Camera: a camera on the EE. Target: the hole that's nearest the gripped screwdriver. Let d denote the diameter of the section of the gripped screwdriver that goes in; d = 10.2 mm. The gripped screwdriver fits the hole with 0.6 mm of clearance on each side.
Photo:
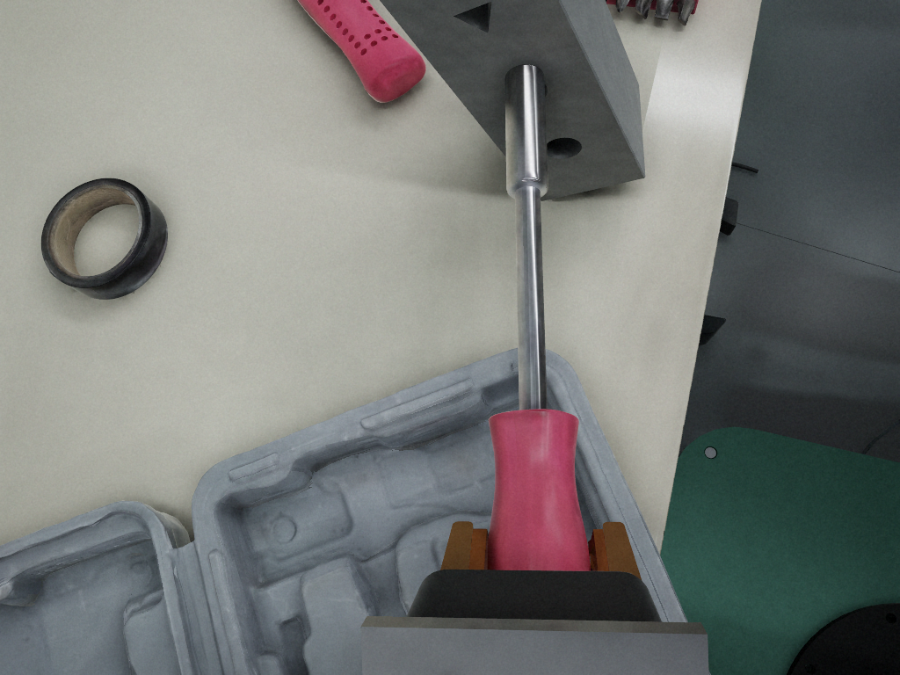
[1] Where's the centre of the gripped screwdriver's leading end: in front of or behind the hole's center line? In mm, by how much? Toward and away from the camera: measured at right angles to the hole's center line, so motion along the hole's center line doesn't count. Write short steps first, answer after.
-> Leading end at (524,76), hole at (526,91)
Gap along the axis ≈ 0.2 mm
Pushed straight in, it lands at (524,76)
Its miss has a component of 15.9 px toward the viewer
Scale that way ≈ 2.5 px/mm
Offset = 15.9 / 2.5 = 6.4 mm
Final answer: 6.4 mm in front
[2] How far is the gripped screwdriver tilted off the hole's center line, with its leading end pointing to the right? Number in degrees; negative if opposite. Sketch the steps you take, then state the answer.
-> Leading end at (524,76)
50 mm back along its center line: (529,254)
If it were straight, that would be at (526,255)
The difference has a component of 3.0 px to the right
At about 4.28 px/mm, that's 3.0 / 4.28 = 0.7 mm
Its back end leans asin(0.7 / 50) = 1° that way, so its leading end points to the left
Final answer: -1
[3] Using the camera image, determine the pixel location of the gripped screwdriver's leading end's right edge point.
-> (544,75)
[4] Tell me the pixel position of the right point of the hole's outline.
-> (547,90)
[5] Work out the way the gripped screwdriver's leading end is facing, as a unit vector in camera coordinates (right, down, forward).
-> [0.01, -0.95, 0.30]
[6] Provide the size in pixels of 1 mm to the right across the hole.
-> 3.8
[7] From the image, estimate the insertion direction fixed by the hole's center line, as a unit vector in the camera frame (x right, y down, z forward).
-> [0.02, -0.95, 0.30]
